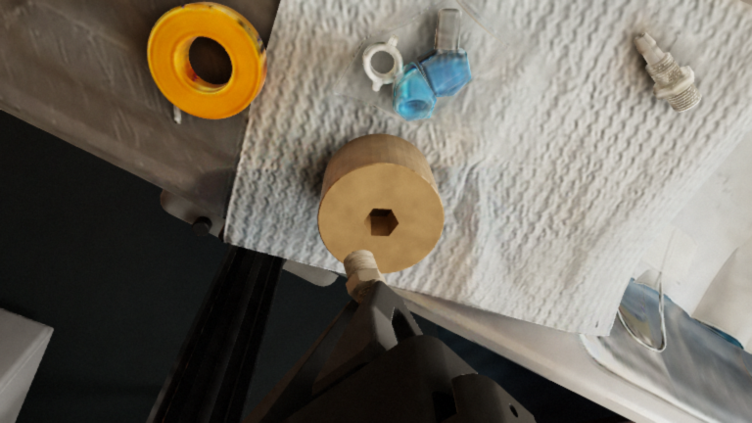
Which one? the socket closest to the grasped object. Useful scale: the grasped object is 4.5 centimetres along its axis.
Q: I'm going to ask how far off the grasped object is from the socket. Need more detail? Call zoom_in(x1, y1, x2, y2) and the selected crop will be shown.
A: zoom_in(310, 200, 430, 320)
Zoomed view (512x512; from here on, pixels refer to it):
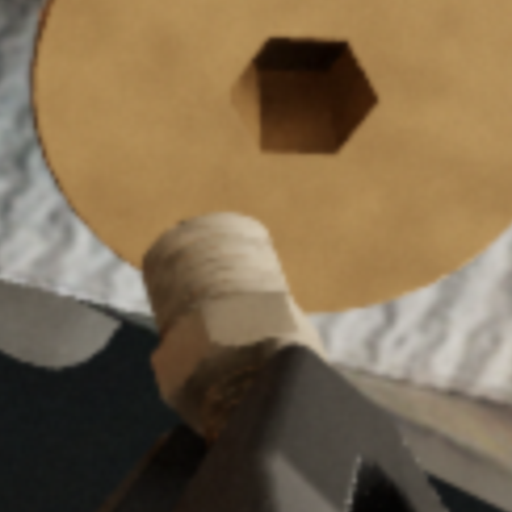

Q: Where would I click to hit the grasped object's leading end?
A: (204, 253)

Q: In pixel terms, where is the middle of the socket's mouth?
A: (303, 97)

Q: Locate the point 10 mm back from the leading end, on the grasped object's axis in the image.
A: (230, 330)

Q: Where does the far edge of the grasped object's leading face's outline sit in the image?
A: (202, 295)

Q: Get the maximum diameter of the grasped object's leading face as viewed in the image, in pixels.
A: 134

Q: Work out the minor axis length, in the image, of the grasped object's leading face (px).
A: 82

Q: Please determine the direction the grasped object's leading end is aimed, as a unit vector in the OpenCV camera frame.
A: [-0.28, -0.68, 0.68]

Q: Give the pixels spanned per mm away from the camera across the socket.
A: 7.5

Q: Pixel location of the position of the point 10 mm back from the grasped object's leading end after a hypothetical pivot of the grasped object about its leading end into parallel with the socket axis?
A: (204, 311)

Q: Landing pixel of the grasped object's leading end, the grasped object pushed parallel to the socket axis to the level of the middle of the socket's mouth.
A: (205, 89)

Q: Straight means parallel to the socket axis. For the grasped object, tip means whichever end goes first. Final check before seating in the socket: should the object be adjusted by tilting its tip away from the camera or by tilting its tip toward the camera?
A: It should be adjusted by tilting its tip 17° away from the camera.

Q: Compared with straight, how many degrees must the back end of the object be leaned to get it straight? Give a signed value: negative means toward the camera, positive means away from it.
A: -17°

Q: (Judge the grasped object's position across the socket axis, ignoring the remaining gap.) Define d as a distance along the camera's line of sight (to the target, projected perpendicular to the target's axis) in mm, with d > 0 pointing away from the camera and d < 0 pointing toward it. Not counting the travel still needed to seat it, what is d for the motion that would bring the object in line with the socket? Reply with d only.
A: 1.6

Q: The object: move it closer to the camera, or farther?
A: Farther

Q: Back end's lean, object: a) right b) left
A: a

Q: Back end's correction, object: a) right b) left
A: b
